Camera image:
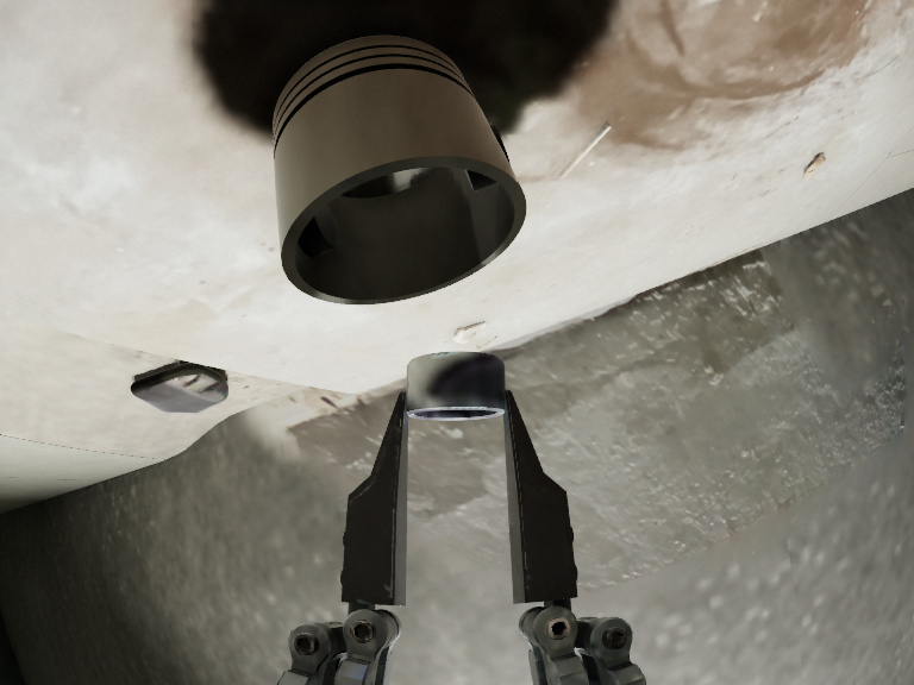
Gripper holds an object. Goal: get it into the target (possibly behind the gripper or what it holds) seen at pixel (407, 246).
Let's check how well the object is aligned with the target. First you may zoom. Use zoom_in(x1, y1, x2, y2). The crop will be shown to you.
zoom_in(220, 160, 590, 530)
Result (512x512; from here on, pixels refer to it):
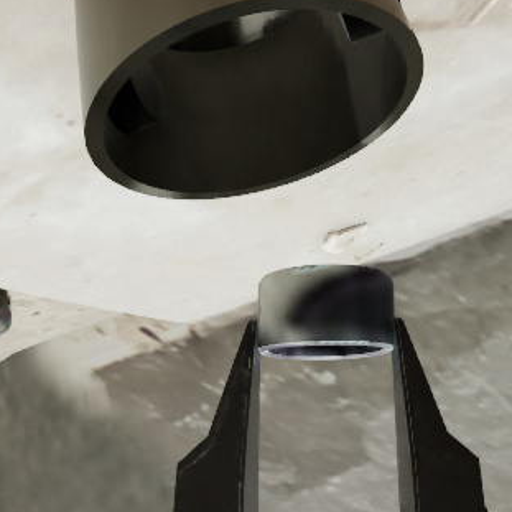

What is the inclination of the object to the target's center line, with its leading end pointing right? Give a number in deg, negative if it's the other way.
15

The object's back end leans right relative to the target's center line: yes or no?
no

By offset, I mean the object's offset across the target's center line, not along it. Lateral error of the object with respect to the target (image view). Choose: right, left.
Right

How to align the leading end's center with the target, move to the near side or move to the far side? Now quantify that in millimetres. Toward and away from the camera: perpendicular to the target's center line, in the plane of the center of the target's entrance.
near side, 34.6 mm

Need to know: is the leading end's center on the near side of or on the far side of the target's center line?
far side

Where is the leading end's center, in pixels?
[325, 281]

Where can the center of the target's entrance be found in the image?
[259, 118]

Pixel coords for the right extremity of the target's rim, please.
[407, 77]

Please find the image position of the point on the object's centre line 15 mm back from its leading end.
[327, 349]

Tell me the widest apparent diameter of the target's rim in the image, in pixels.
314 px

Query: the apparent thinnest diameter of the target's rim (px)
169 px

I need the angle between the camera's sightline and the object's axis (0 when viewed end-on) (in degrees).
76°

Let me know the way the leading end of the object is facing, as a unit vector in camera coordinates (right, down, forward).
[-0.02, -0.96, 0.29]

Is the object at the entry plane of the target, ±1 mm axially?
no

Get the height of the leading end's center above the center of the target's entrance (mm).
23.1 mm

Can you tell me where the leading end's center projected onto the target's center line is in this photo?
[294, 237]

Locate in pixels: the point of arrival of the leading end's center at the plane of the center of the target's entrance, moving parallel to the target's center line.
[297, 188]

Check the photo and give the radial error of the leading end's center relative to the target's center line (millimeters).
34.7 mm
